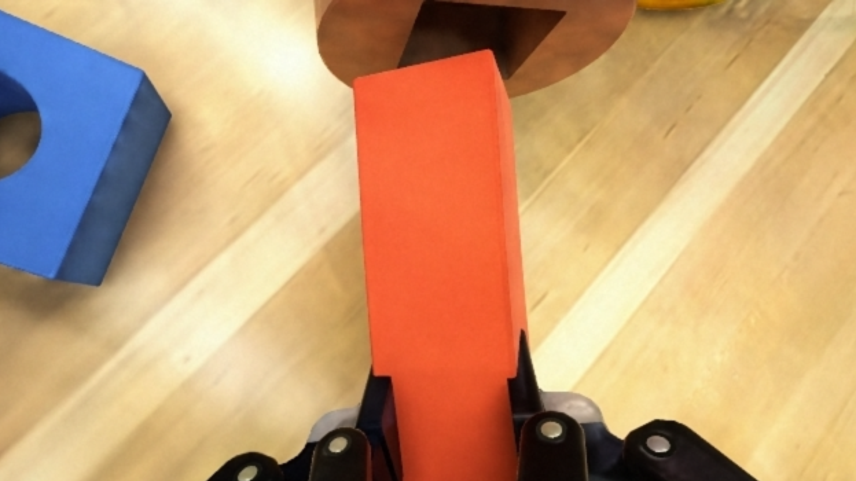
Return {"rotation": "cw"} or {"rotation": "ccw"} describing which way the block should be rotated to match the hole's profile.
{"rotation": "cw"}
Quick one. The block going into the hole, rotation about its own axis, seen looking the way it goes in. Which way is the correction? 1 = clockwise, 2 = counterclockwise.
1
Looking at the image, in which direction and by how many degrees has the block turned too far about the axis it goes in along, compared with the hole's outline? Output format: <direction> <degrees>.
counterclockwise 31
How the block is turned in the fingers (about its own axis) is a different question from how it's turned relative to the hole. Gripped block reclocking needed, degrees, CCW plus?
-8°
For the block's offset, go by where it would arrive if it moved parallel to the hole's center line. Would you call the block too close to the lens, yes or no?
Yes
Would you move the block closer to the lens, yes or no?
No
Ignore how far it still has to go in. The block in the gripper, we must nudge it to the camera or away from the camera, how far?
Away from the camera, 4.2 mm.
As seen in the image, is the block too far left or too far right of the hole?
Too far left
